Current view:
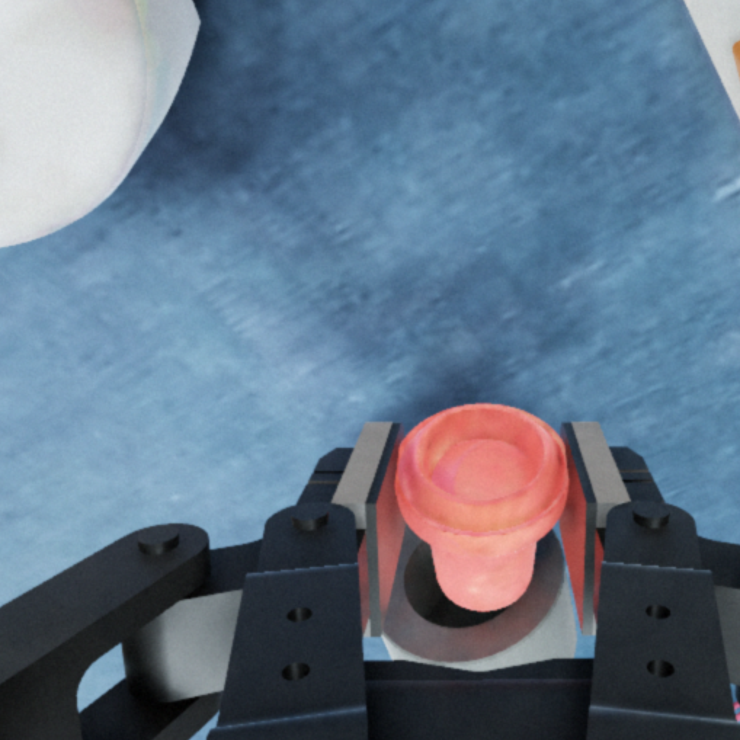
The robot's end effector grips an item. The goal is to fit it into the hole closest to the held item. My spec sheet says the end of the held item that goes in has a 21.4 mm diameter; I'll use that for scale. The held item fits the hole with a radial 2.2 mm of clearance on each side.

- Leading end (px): (484, 573)
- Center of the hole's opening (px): (465, 570)
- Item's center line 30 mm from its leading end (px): (482, 472)
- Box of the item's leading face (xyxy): [437, 535, 531, 615]
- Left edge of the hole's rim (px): (404, 590)
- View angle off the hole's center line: 36.5 degrees
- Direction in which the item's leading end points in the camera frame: [0.00, 0.78, 0.63]
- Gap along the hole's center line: 3.2 mm
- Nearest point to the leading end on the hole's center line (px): (462, 561)
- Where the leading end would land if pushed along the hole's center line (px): (487, 583)

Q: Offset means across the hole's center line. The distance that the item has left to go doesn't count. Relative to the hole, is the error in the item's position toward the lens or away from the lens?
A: Toward the lens

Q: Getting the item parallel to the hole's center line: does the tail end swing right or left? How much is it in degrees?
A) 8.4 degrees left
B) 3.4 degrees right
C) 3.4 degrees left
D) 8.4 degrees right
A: A

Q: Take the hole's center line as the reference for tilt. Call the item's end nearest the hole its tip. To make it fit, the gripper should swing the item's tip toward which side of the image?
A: Right
